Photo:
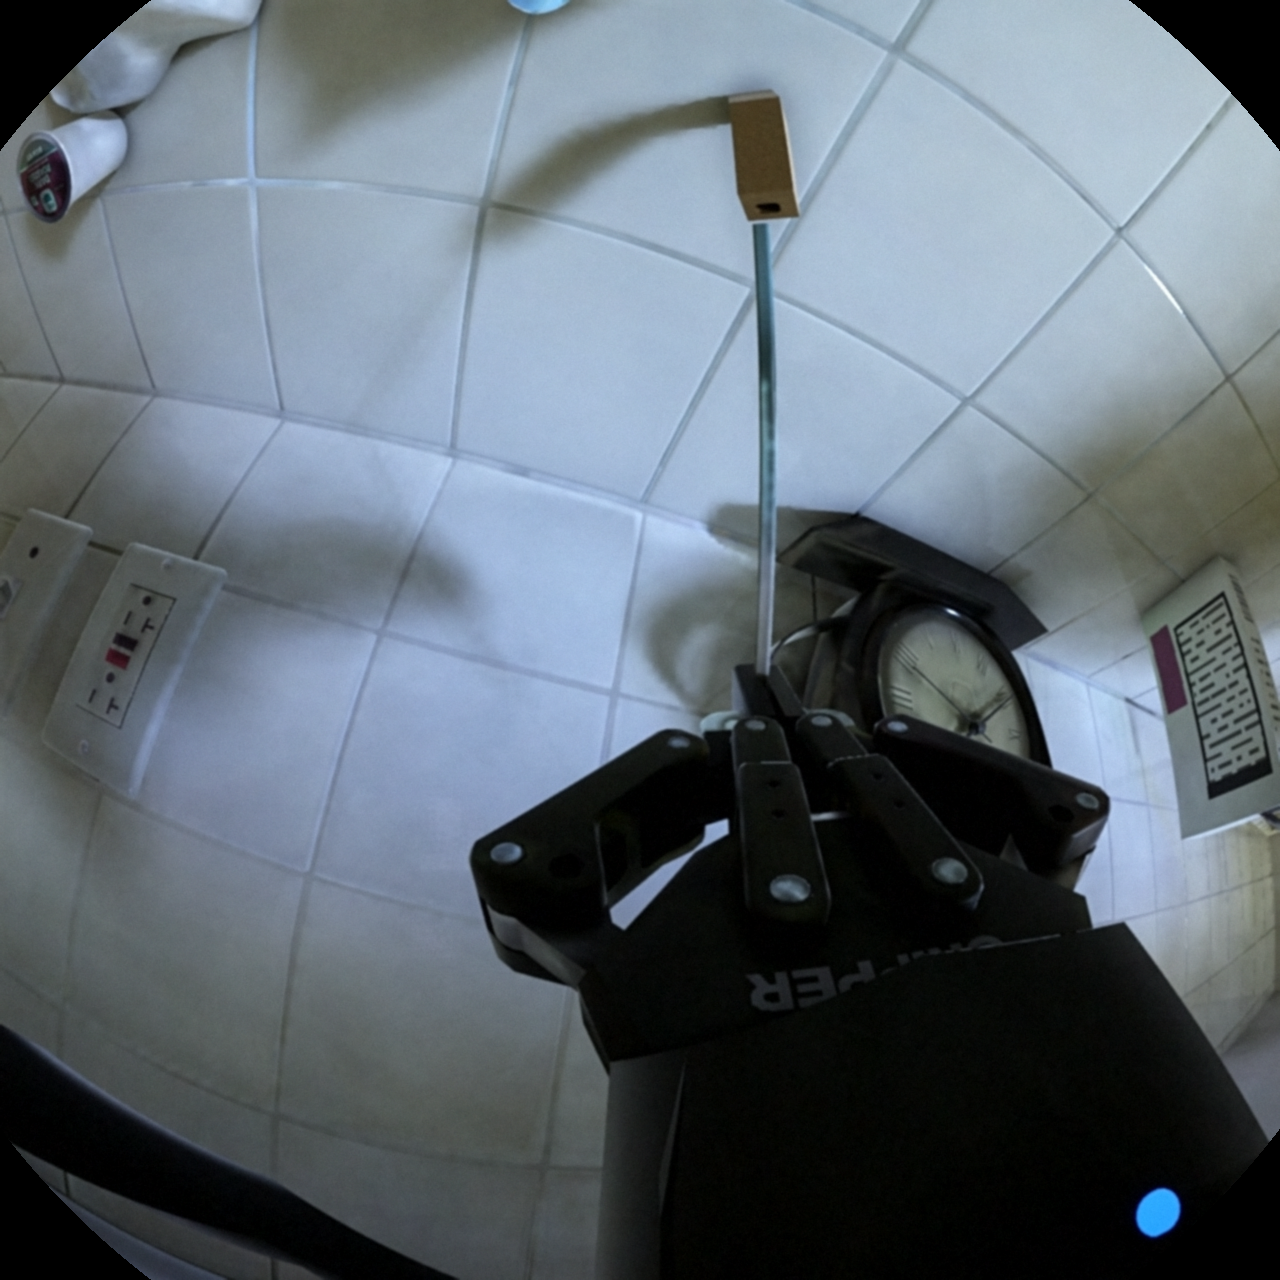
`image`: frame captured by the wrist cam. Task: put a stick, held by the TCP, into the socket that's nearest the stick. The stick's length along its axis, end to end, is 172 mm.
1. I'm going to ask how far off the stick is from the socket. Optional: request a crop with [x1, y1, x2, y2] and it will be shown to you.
[640, 120, 830, 310]
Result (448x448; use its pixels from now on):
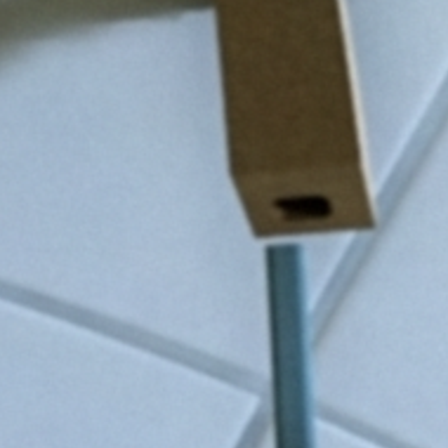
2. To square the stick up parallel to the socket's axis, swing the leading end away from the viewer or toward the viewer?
Away
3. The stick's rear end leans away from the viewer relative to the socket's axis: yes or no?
Yes
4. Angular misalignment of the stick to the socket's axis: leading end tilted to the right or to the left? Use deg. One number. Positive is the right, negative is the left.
+1
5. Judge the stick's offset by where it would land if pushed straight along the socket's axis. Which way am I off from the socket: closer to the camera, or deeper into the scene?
Closer to the camera.
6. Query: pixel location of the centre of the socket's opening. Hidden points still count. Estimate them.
(301, 208)
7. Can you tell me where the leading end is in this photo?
(284, 247)
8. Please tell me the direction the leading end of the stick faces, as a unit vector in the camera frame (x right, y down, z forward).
[-0.03, -0.93, -0.35]
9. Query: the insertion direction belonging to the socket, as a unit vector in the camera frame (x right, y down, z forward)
[0.00, -0.99, -0.15]
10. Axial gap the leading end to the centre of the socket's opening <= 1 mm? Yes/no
No
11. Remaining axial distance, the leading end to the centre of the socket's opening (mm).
7 mm
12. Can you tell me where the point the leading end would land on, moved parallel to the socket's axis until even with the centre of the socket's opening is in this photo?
(280, 200)
